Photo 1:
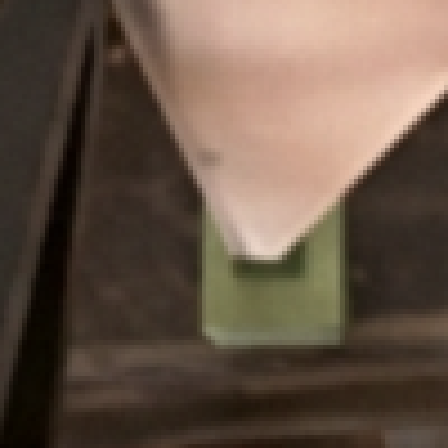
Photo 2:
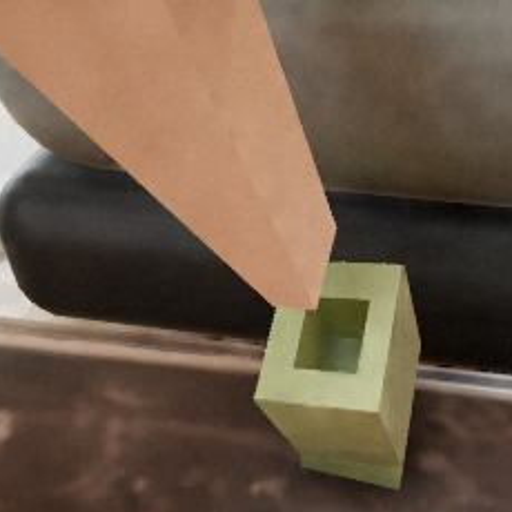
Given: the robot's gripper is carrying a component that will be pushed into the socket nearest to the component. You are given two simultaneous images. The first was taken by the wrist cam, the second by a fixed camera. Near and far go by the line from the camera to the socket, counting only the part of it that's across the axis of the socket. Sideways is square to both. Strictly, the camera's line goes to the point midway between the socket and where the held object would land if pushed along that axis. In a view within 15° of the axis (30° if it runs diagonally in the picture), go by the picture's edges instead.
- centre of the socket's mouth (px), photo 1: (267, 231)
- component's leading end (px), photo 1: (257, 210)
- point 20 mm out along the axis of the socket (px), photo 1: (263, 215)
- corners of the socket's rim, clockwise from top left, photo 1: (232, 187), (302, 186), (303, 277), (232, 278)
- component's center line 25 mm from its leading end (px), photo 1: (263, 178)
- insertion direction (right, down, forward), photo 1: [0.02, 0.39, 0.92]
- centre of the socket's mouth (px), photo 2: (332, 333)
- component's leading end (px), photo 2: (305, 267)
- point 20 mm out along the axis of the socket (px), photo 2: (310, 288)
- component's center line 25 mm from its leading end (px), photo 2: (250, 186)
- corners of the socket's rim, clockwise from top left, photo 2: (308, 296), (370, 299), (356, 374), (293, 368)
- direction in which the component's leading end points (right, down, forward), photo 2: [0.34, 0.38, 0.86]
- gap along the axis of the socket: 27 mm
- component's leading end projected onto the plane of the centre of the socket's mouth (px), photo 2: (335, 332)
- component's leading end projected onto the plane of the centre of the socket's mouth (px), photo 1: (264, 233)
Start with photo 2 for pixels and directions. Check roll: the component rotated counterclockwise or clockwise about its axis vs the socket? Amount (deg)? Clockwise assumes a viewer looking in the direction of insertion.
clockwise, 3°
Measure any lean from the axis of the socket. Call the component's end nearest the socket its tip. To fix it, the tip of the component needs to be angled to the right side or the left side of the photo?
It needs to be angled to the left side.
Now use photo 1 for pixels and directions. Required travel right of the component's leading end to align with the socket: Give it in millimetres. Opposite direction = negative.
1
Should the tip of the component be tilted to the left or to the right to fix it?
The tip should be tilted to the right.
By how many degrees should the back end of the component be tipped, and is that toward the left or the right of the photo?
5°, toward the left.
